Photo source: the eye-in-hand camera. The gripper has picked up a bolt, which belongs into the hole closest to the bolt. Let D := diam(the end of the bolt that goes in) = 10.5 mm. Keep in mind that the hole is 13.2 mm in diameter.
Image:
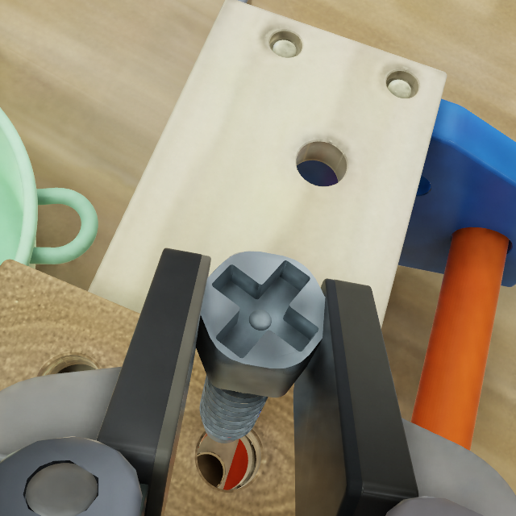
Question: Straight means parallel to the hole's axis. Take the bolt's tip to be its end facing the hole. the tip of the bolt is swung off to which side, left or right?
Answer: left

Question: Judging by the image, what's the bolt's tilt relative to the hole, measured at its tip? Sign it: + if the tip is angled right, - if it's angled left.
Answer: -2°

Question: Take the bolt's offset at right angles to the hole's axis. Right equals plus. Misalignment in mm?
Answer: -2 mm

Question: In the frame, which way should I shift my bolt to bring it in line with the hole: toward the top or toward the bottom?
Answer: bottom

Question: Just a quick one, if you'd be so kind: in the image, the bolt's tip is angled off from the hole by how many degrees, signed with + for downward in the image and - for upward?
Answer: +10°
